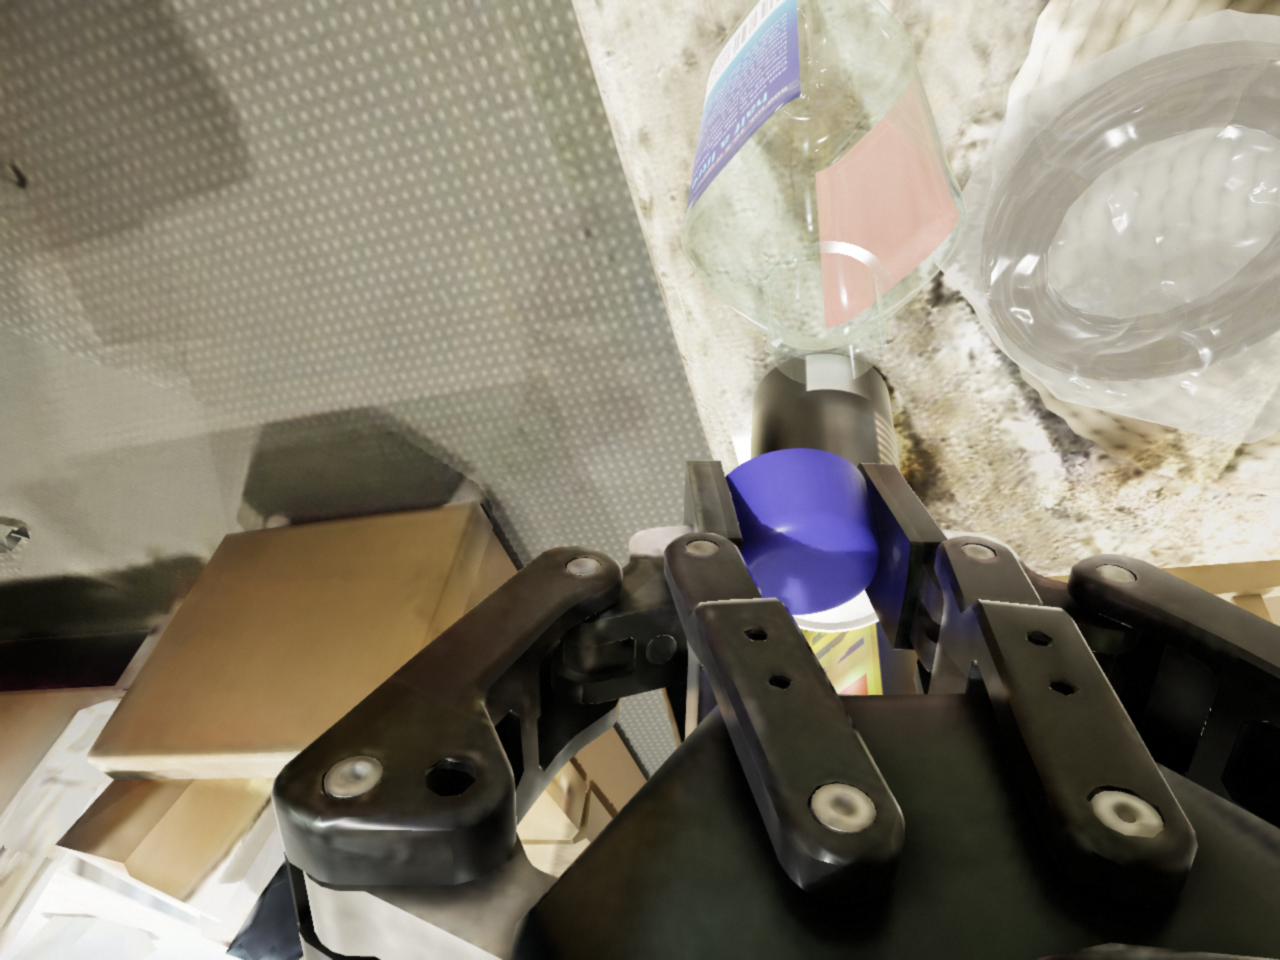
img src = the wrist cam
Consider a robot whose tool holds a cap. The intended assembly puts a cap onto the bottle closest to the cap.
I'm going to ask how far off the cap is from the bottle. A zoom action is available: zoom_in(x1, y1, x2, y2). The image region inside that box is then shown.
zoom_in(560, 200, 1020, 660)
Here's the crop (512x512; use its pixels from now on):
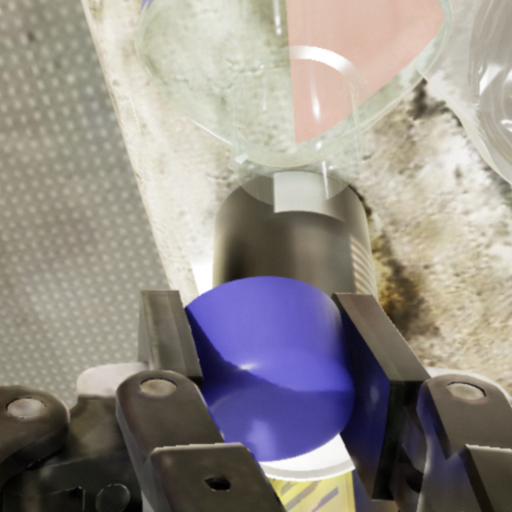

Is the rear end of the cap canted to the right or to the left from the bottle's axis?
right

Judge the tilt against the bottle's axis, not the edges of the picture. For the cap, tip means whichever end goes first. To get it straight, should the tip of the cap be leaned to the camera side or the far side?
Lean it 3° to the far side.

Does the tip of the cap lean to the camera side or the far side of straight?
It leans to the camera side, by 3°.

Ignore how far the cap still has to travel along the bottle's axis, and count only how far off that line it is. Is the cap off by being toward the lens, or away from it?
Away from the lens, 14.9 mm.

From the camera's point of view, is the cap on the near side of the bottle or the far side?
The far side.

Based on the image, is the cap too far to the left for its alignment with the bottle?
Yes

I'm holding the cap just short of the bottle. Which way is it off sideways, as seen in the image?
Left.
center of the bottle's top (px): (296, 157)
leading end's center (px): (255, 334)
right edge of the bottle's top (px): (363, 152)
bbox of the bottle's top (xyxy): [230, 101, 363, 207]
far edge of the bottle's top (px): (296, 208)
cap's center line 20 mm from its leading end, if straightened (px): (256, 419)
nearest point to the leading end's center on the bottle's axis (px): (303, 272)
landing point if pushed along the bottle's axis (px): (254, 218)
